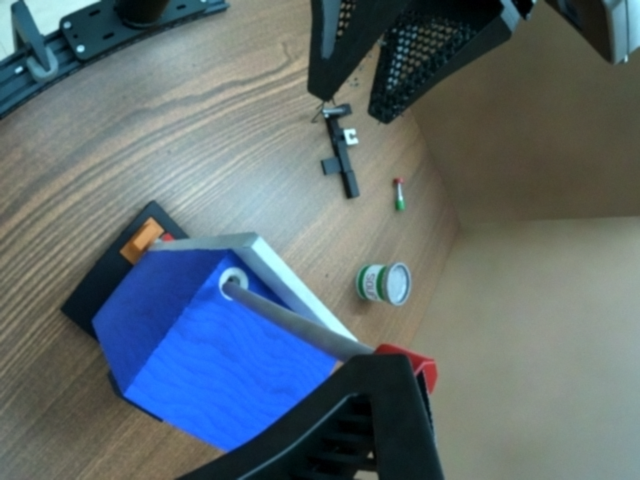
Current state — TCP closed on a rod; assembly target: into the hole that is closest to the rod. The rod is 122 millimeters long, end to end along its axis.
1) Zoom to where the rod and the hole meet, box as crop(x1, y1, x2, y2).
crop(170, 220, 270, 320)
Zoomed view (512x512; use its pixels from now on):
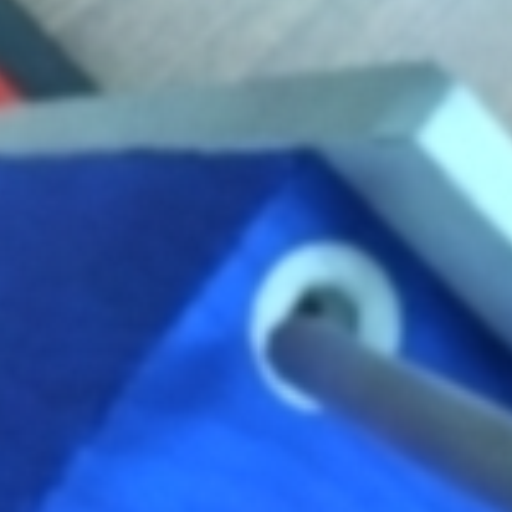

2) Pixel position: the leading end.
[278, 338]

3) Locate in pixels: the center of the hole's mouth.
[327, 327]

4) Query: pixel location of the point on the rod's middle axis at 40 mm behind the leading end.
[459, 439]

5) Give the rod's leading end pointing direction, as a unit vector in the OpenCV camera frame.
[-0.62, -0.09, 0.78]

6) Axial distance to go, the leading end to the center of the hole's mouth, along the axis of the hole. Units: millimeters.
5 mm

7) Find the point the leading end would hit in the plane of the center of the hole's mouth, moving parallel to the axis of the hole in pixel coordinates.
[257, 334]

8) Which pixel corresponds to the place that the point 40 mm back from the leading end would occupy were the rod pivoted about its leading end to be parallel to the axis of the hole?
[494, 375]

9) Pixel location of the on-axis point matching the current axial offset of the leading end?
[349, 330]

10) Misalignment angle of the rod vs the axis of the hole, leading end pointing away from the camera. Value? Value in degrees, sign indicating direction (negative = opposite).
+3.4

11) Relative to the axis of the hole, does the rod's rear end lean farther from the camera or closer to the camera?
Closer

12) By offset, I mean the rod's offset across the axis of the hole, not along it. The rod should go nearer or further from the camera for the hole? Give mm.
Further, 8 mm.

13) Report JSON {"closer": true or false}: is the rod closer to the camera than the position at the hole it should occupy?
{"closer": true}

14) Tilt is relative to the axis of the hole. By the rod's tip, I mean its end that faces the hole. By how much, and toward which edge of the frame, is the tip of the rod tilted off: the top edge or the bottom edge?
8.1° toward the top edge
